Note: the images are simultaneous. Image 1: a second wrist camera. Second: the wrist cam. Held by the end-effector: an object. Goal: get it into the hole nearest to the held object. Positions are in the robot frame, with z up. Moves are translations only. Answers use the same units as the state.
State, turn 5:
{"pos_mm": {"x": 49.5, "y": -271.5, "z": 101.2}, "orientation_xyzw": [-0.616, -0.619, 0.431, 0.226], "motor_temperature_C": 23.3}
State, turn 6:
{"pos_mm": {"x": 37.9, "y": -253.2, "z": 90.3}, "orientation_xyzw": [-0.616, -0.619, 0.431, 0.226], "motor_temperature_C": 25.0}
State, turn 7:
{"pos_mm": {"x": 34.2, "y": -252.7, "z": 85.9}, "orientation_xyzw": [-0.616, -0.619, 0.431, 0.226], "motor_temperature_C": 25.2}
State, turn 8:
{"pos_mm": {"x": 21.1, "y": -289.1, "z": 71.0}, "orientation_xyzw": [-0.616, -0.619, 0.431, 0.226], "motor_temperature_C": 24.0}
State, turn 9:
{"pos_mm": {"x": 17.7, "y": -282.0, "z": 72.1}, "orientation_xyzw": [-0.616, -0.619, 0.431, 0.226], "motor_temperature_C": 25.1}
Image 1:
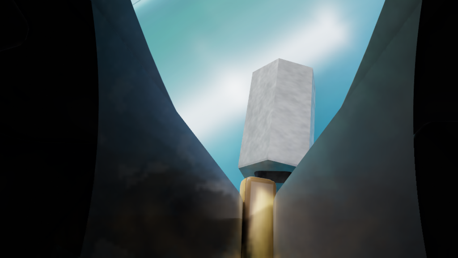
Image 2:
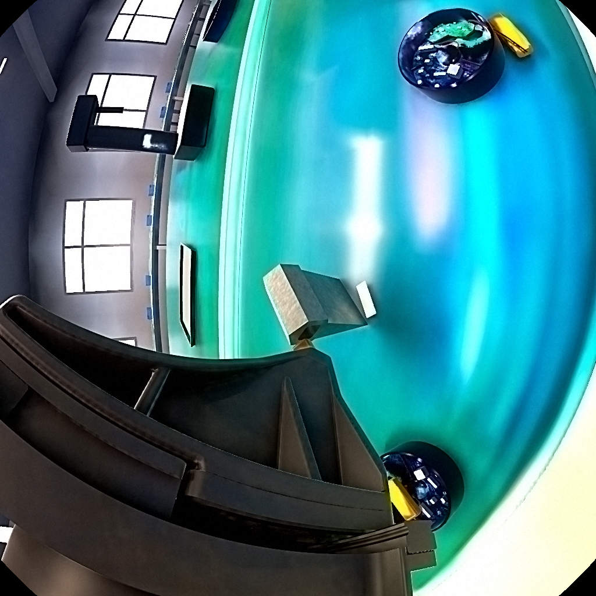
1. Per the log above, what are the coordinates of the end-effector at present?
{"x": 17.7, "y": -282.0, "z": 72.1}

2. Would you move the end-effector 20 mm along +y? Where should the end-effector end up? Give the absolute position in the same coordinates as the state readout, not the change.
{"x": 17.7, "y": -262.0, "z": 72.1}

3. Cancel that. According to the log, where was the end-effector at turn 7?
{"x": 34.2, "y": -252.7, "z": 85.9}
